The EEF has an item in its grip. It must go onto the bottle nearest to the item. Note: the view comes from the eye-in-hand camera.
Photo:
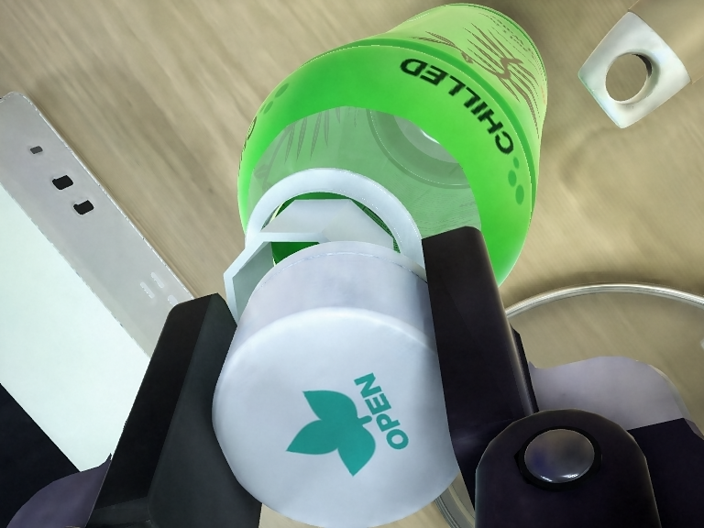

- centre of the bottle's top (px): [298, 304]
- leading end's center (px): [350, 340]
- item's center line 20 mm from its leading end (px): [342, 426]
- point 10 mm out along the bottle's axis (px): [275, 334]
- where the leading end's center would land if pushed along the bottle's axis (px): [364, 315]
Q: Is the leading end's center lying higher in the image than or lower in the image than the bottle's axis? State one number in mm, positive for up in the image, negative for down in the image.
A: -0.5
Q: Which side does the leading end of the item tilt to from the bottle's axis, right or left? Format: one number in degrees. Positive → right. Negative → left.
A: -12
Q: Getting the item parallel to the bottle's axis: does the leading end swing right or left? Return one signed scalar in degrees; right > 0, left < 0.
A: 12
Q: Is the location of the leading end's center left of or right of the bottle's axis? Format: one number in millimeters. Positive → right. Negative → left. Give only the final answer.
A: 10.1
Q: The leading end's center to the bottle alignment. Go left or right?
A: left
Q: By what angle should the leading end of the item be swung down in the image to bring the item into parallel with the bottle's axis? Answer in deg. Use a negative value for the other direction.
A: 1
